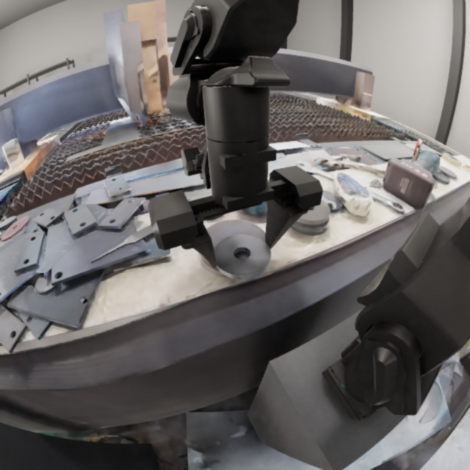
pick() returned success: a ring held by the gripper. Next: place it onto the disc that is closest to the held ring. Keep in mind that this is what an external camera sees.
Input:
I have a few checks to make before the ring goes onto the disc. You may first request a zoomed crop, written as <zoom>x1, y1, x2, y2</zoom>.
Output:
<zoom>190, 170, 360, 340</zoom>
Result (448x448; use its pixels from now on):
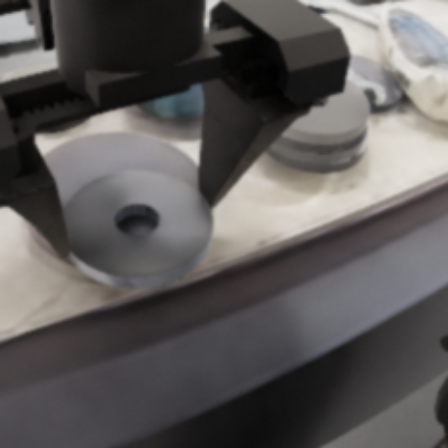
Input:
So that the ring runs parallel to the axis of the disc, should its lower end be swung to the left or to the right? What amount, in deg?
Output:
0.9° left
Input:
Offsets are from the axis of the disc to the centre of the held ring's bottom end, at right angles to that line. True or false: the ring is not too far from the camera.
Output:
True
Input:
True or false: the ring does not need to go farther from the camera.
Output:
False
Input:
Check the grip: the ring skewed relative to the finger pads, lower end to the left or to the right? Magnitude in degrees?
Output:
Can't tell exactly from this view: somewhere between 8.0° left and 24.0° right. I'd look again from closer, or from another side.
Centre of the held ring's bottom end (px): [137, 230]
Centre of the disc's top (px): [114, 188]
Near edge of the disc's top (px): [114, 259]
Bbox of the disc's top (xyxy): [21, 131, 207, 259]
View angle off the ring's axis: 44.1°
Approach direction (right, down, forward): [0.02, 0.75, 0.66]
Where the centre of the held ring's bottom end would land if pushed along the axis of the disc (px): [137, 232]
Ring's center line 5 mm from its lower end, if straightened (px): [137, 223]
